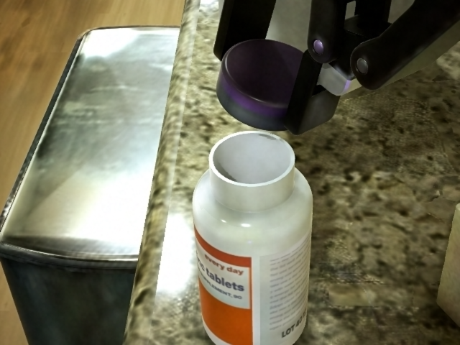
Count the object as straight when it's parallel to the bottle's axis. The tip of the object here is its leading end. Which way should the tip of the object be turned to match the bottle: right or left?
Right

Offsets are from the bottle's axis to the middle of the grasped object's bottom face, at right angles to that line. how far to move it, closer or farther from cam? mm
closer, 13.5 mm

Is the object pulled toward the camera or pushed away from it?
pushed

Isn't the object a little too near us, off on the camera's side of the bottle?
No

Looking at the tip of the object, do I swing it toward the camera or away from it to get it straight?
Toward

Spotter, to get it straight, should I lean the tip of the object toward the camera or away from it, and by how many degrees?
Toward the camera, 5°

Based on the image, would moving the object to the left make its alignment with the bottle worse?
No

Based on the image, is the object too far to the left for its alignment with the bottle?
No

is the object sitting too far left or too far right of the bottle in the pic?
too far right
